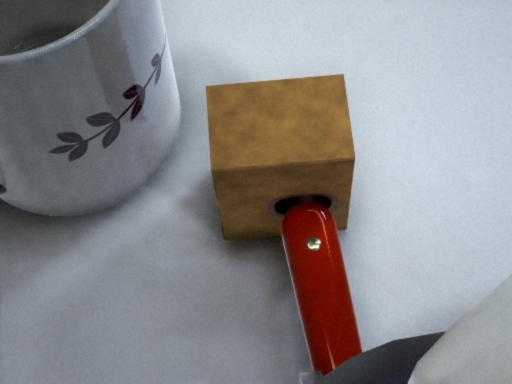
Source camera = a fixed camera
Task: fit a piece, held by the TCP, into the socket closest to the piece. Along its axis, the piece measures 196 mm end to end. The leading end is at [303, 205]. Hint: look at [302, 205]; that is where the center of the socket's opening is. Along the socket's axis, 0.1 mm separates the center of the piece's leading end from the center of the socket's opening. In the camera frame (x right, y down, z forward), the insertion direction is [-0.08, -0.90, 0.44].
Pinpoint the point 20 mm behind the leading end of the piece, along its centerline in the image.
[315, 261]
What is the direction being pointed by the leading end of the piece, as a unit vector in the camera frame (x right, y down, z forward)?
[-0.17, -0.88, 0.45]
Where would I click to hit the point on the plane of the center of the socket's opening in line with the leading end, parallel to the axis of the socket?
[303, 205]
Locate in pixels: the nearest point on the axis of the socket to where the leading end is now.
[303, 205]
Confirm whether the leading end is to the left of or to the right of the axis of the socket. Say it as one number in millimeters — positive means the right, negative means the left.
0
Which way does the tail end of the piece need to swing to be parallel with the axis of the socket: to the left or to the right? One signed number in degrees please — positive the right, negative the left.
-6
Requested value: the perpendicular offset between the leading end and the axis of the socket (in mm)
0
